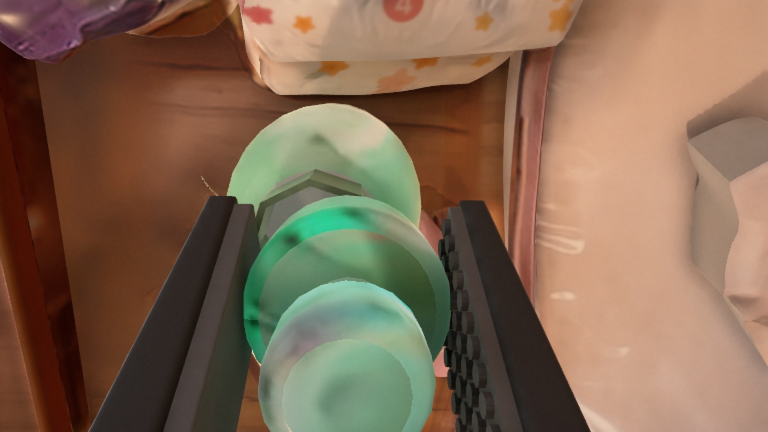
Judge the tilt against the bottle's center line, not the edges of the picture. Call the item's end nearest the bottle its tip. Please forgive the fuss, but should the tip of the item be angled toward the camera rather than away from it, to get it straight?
Yes

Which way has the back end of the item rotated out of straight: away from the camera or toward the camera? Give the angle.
Toward the camera, 4°

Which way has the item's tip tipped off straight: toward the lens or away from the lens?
Away from the lens, by 4°.

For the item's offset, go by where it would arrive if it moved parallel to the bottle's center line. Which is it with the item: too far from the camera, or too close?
Too far from the camera, 4 mm.

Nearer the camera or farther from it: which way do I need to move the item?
Nearer the camera.

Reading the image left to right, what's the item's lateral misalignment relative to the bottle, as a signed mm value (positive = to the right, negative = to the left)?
+7 mm
